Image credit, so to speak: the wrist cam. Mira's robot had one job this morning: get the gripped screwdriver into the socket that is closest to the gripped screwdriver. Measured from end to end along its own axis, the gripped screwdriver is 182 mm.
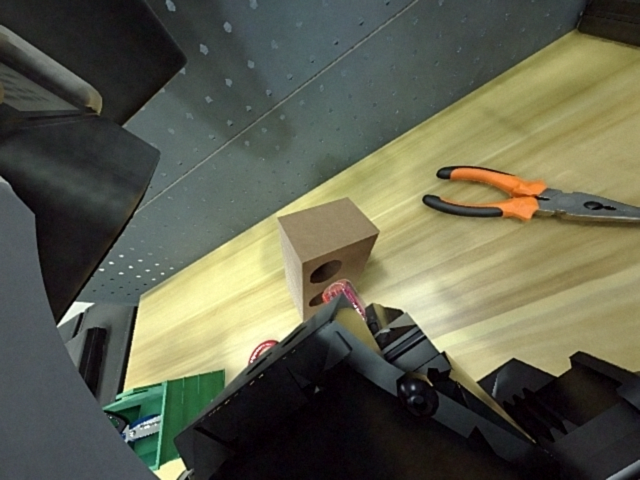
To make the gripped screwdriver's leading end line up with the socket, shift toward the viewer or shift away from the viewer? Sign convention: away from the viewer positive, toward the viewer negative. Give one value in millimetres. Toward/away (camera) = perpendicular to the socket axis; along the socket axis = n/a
-1.7
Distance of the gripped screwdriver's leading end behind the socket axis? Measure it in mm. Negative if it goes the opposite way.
1.7
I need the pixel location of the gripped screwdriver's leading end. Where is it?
(334, 287)
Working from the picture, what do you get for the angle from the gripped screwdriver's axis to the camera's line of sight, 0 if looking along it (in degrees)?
70 degrees
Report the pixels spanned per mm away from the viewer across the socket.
0.6
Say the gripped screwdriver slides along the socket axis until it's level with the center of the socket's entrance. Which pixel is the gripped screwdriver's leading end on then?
(326, 273)
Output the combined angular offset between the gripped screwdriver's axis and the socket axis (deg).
0 degrees
